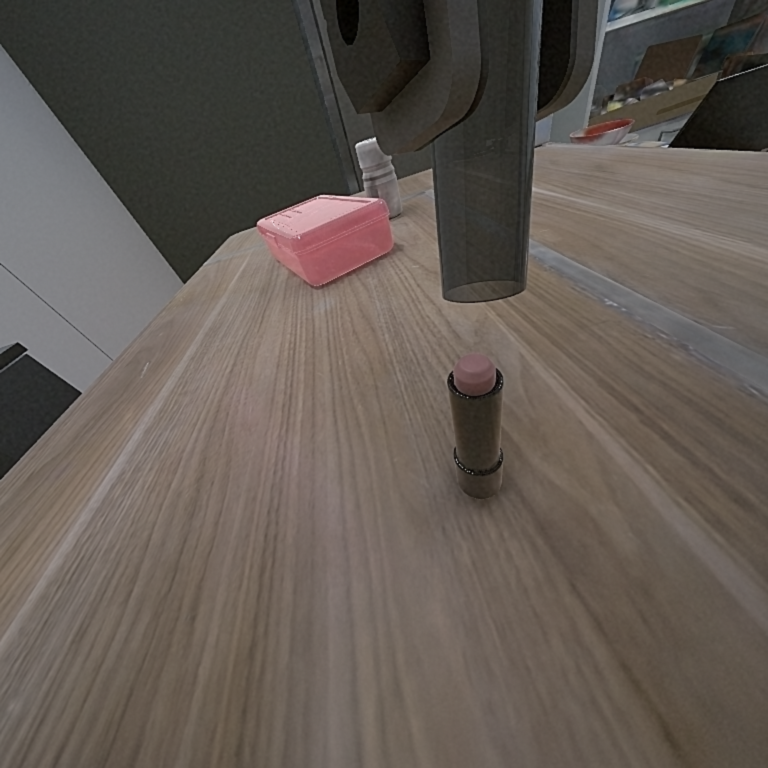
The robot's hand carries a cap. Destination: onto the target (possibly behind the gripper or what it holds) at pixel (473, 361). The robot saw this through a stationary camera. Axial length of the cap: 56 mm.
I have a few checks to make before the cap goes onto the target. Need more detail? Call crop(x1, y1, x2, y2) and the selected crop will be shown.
crop(350, 130, 650, 430)
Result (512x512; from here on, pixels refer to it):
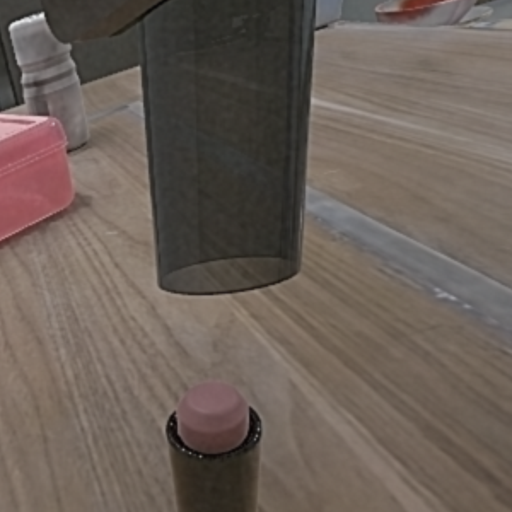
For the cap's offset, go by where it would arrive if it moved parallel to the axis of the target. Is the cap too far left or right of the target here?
right
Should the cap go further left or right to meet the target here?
left
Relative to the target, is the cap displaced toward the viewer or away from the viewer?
Away from the viewer
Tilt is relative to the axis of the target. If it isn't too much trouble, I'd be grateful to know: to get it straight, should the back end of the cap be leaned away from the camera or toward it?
Toward
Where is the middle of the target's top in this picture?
[211, 395]
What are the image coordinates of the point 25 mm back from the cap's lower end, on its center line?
[222, 49]
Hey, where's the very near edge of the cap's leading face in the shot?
[227, 294]
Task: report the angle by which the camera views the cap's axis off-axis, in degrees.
76°
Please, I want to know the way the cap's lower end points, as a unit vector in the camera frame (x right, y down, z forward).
[0.19, 0.85, 0.49]
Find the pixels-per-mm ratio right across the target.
6.4
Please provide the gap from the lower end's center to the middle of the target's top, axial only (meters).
0.0198 m
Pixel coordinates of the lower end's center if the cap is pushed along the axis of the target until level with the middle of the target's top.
[227, 385]
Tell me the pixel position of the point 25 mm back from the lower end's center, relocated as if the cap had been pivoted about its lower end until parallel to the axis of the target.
[223, 51]
